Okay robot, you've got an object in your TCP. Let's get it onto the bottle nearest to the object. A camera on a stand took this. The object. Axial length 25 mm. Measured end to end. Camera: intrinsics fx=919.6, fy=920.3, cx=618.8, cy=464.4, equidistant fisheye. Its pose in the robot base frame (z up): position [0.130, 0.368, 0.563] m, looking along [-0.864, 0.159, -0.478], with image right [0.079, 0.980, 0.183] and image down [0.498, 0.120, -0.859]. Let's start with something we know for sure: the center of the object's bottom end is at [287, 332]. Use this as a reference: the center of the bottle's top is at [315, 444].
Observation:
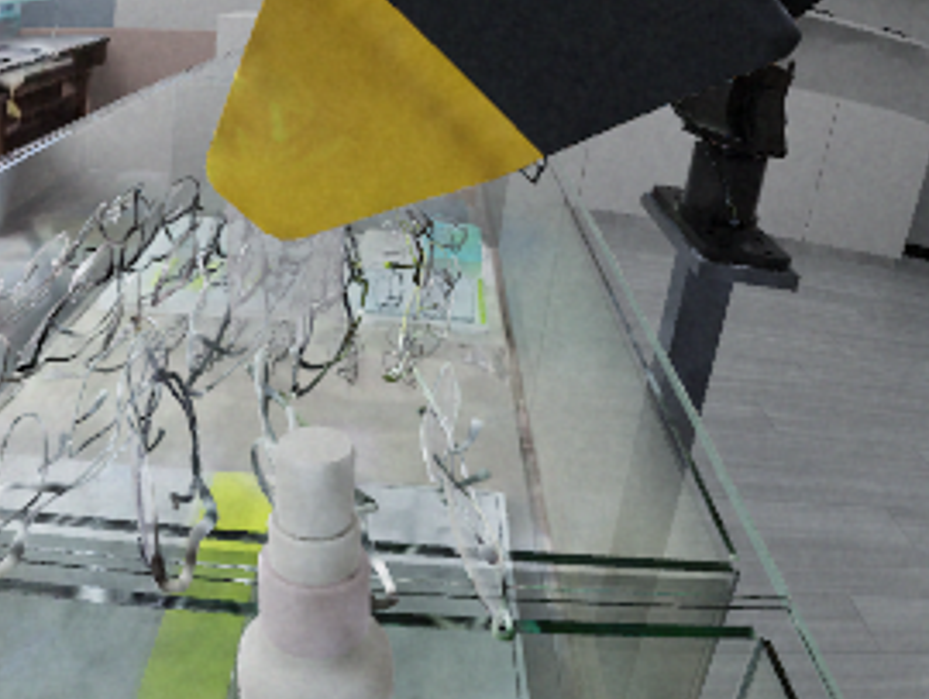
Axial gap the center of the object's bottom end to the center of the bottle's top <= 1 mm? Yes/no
no

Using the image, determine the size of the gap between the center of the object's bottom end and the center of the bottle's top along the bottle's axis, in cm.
1.81

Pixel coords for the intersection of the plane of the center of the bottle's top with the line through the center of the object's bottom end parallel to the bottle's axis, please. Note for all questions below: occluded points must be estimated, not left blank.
[285, 443]

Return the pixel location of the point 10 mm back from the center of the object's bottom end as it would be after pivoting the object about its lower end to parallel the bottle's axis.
[290, 266]

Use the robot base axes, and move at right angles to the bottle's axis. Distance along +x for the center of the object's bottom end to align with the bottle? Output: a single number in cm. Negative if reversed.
-0.08

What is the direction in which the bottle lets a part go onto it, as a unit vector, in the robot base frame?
[0.00, 0.00, -1.00]

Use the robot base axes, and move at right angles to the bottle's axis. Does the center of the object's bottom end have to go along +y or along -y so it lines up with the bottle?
+y

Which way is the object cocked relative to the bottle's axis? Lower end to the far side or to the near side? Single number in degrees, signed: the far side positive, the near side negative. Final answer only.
-6

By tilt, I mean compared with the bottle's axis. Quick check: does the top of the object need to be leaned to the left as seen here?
No.

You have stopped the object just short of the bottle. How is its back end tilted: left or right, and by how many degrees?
Left, 5°

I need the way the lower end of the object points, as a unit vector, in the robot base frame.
[0.09, 0.11, -0.99]

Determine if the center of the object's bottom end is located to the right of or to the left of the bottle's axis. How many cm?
0.47 cm left

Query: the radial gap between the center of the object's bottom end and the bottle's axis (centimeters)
0.47
